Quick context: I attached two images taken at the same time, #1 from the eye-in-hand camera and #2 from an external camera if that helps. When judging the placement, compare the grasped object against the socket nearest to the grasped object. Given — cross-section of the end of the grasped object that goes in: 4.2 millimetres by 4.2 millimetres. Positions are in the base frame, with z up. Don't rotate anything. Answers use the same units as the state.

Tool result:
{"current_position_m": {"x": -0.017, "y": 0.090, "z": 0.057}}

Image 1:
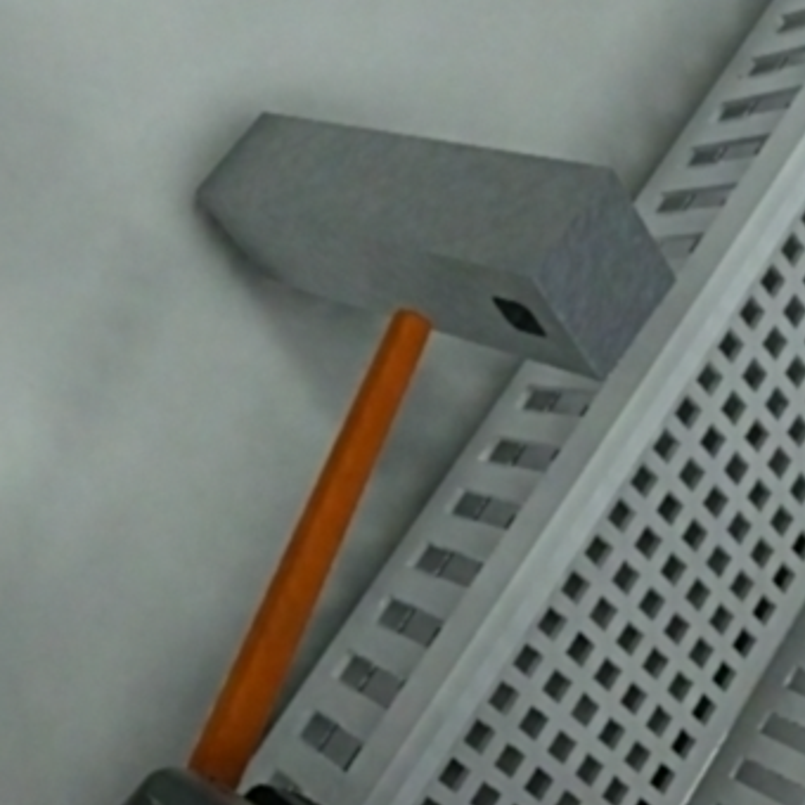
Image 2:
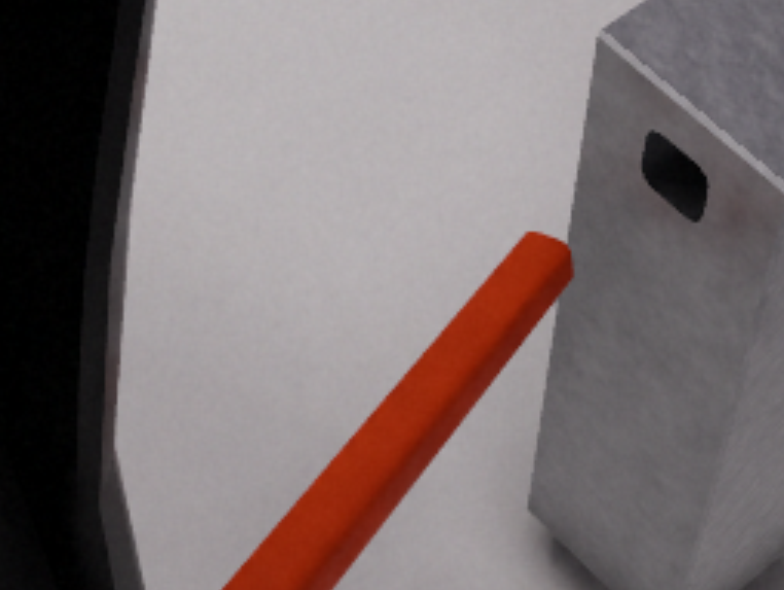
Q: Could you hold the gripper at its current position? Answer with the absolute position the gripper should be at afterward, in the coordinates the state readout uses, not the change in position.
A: {"x": -0.017, "y": 0.090, "z": 0.057}
